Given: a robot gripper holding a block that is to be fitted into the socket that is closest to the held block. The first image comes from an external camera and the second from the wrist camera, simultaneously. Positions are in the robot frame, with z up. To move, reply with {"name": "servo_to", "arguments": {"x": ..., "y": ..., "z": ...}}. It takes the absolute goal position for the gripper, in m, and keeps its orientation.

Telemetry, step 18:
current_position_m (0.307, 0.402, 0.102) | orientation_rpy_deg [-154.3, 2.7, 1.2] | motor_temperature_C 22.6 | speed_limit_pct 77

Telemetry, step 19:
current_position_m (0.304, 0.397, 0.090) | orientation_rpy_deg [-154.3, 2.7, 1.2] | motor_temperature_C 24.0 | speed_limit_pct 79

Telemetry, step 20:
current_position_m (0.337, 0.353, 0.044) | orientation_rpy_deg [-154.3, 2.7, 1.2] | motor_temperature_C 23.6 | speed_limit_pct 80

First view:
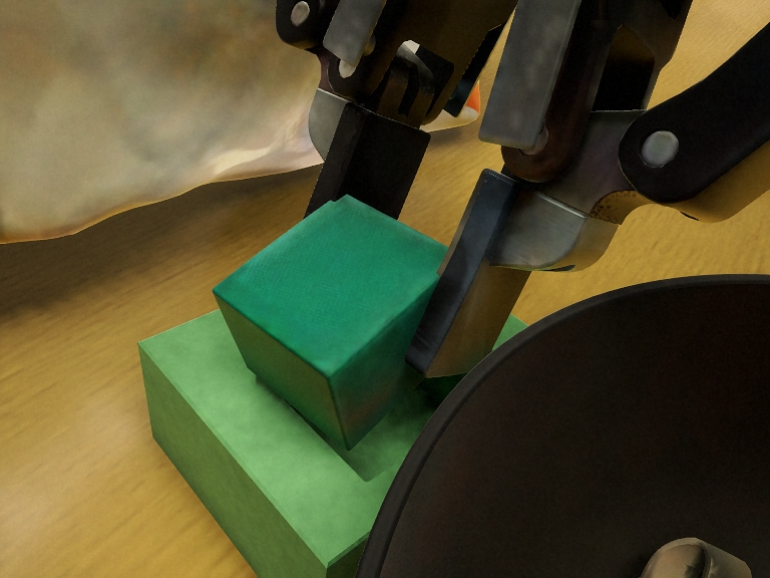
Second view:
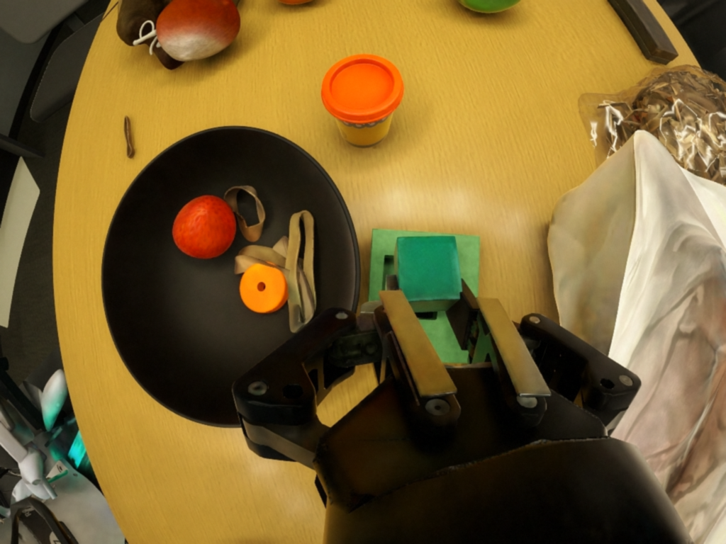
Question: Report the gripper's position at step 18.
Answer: (0.307, 0.402, 0.102)
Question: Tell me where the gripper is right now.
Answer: (0.337, 0.353, 0.044)
